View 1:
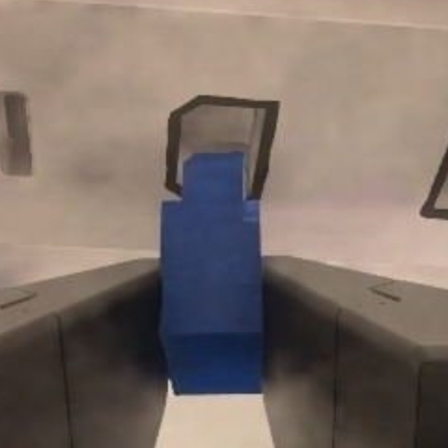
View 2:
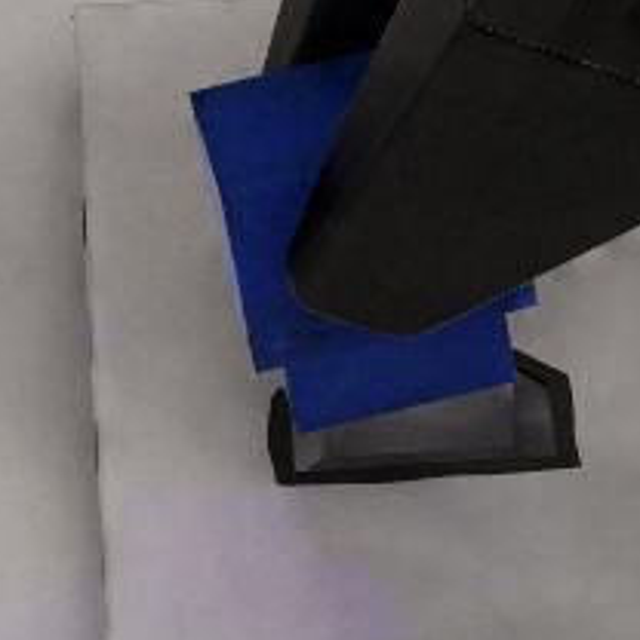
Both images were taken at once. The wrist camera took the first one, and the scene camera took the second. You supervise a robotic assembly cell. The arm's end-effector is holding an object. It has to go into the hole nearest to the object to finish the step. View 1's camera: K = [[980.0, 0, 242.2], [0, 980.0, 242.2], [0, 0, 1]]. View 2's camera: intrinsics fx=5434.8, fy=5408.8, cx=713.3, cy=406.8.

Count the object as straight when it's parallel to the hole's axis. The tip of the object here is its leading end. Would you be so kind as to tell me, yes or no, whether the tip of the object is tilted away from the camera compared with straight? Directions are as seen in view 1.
No
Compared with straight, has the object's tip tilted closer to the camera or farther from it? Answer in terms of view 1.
Closer to the camera.
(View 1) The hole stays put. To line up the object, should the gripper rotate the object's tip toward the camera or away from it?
Rotate the tip 7° away from the camera.
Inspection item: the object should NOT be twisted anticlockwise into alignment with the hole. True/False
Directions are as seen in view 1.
True
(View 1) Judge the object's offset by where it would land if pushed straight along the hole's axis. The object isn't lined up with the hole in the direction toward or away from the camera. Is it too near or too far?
Too far
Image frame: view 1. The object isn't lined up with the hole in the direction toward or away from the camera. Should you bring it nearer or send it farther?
Nearer
